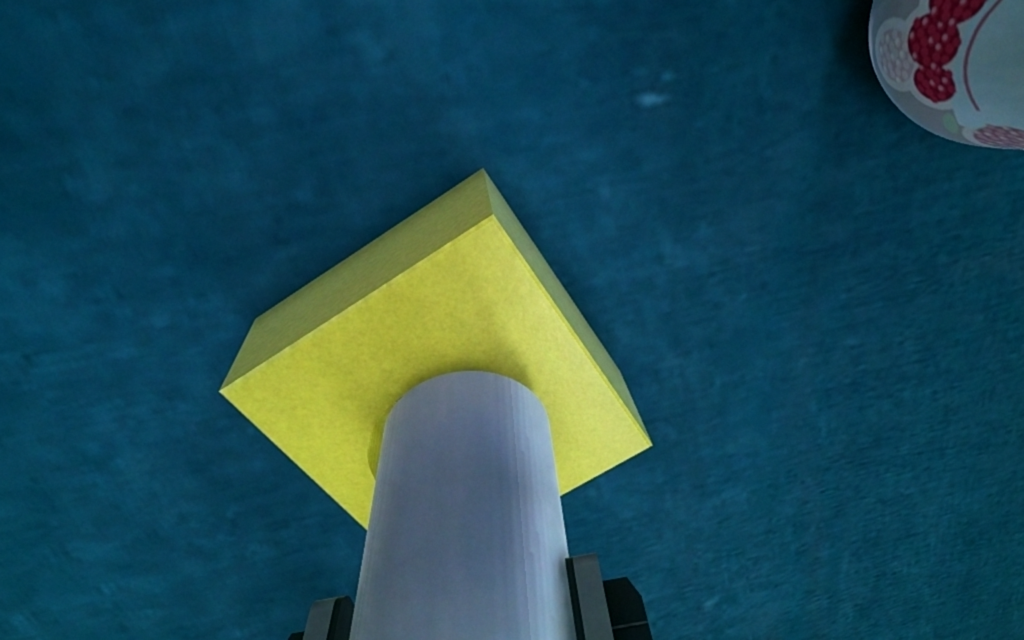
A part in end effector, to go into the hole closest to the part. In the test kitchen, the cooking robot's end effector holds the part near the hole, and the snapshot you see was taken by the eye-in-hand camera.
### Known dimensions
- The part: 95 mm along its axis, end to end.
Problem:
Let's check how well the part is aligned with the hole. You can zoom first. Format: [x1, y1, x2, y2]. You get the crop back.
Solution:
[230, 150, 720, 640]
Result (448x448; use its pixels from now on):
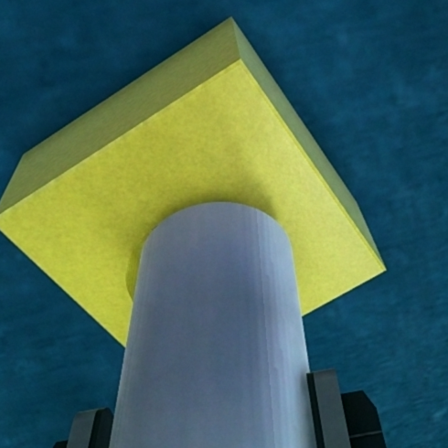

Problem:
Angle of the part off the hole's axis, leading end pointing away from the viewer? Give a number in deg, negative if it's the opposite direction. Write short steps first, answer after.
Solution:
Leading end at [216, 261]
50 mm back along its center line: [215, 400]
If it were straight, that would be at [224, 389]
The difference has a component of 10.2 px away from the viewer
At about 2.93 px/mm, that's 10.2 / 2.93 = 3.5 mm
Its back end leans asin(3.5 / 50) = 4° that way, so its leading end points toward the viewer
Final answer: -4

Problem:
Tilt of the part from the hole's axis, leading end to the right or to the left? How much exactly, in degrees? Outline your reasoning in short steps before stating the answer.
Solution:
Leading end at [216, 261]
50 mm back along its center line: [215, 400]
If it were straight, that would be at [224, 389]
The difference has a component of 9.6 px to the left
At about 4.16 px/mm, that's 9.6 / 4.16 = 2.3 mm
Its back end leans asin(2.3 / 50) = 3° that way, so its leading end points to the right
Final answer: 3 degrees right

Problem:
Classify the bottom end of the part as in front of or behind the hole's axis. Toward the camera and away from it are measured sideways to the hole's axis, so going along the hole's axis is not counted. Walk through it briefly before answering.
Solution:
Leading end at [216, 261], hole at [203, 274]
Gap along the axis ≈ 11.1 mm
Pushed straight in, it lands at [215, 241]
Its miss has a component of 32.7 px toward the viewer
Scale that way ≈ 2.45 px/mm
Offset = 32.7 / 2.45 = 13.3 mm
Final answer: in front

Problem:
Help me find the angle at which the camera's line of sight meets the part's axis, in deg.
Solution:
41

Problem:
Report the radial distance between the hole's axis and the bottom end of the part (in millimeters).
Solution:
14.1
